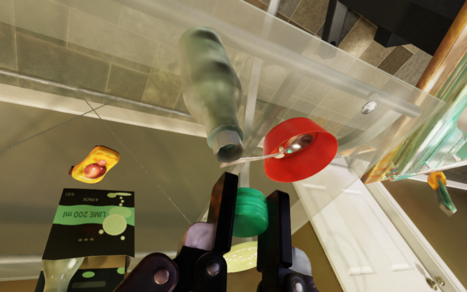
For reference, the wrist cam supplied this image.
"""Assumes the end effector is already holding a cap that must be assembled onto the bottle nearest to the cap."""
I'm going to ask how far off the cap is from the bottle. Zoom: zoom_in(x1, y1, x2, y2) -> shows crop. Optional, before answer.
zoom_in(150, 120, 310, 280)
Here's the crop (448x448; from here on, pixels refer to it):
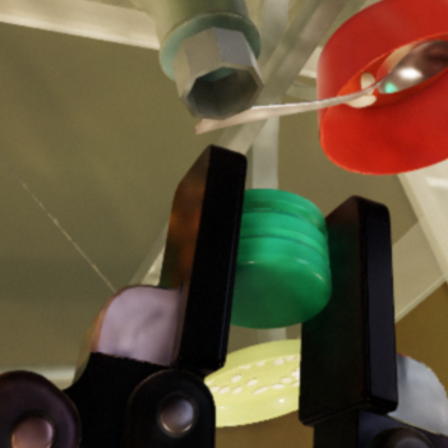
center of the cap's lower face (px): (261, 226)
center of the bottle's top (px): (222, 92)
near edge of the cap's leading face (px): (251, 187)
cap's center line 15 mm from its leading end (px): (262, 296)
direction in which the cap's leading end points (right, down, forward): [0.02, -0.68, 0.73]
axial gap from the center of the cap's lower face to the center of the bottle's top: 36.6 mm
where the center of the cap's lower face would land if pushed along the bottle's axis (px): (223, 92)
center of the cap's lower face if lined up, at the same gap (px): (260, 226)
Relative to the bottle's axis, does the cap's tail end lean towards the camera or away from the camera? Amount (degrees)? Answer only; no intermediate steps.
towards, 6 deg
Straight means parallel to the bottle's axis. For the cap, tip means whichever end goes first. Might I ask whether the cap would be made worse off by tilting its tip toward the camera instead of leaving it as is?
No
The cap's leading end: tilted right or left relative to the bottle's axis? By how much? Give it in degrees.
right, 13 deg
